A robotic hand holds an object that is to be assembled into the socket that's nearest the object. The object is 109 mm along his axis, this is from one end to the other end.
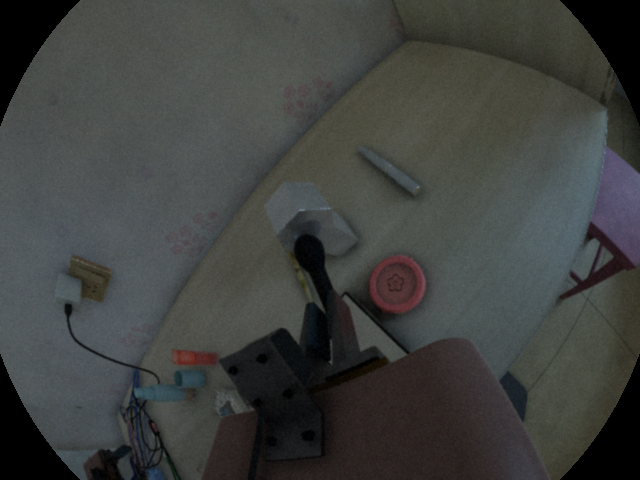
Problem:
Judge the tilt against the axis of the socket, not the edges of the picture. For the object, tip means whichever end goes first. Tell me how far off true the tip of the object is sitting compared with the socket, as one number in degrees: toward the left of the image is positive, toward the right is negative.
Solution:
-5°

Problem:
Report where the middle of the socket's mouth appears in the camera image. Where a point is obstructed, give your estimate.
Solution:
[307, 231]

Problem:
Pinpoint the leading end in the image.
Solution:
[302, 236]

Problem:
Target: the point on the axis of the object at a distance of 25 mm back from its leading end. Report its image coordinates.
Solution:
[312, 258]

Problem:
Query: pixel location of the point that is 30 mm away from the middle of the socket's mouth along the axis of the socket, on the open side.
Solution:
[321, 255]

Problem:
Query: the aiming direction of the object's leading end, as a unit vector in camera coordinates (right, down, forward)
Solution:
[-0.35, -0.78, 0.52]

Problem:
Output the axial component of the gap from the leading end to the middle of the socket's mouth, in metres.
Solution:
0.0027

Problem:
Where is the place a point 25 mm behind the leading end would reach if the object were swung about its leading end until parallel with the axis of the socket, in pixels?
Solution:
[314, 257]

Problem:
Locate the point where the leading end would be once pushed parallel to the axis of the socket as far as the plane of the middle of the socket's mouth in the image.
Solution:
[301, 234]
